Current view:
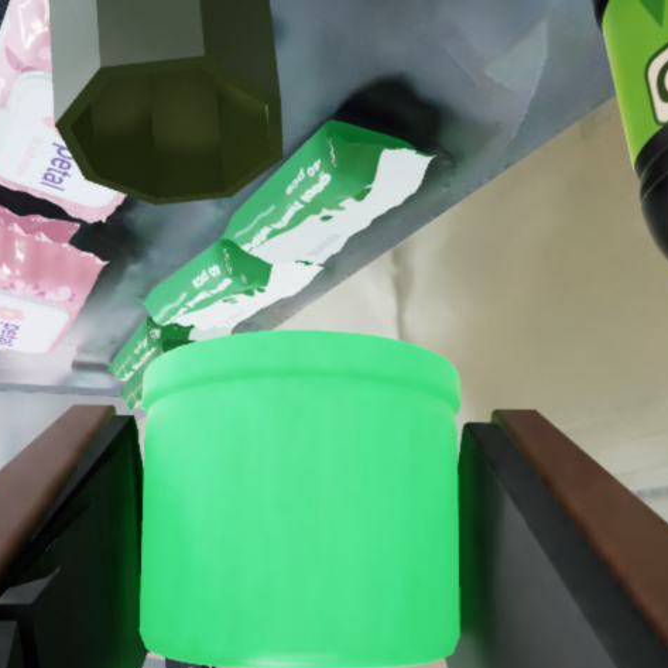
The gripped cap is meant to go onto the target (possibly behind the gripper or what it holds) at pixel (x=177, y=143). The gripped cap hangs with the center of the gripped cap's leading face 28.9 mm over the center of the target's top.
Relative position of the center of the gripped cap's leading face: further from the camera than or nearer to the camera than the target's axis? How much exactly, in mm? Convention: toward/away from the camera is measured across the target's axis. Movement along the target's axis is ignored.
Nearer, 2.3 mm
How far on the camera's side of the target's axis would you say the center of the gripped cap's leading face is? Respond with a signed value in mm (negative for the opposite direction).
2.3
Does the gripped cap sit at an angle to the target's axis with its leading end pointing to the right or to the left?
Right
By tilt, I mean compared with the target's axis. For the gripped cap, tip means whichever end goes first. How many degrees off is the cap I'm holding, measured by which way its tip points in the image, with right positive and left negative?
7°
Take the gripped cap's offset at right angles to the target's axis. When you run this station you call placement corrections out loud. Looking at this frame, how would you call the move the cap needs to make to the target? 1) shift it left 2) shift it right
1
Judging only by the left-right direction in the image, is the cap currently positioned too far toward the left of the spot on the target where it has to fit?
No
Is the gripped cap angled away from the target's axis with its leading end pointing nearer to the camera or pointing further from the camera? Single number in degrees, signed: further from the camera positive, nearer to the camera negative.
1
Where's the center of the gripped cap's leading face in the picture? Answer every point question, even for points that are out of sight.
(300, 385)
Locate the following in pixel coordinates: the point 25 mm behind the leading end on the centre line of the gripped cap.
(298, 649)
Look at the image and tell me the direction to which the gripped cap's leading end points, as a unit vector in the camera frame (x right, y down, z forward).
[0.01, -0.98, 0.18]
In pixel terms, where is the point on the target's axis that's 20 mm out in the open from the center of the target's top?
(192, 317)
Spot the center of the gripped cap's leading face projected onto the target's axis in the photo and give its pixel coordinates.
(199, 400)
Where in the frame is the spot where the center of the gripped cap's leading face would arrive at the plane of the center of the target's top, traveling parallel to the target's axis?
(270, 122)
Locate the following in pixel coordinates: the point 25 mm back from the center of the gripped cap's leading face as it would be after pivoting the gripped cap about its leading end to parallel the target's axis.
(329, 646)
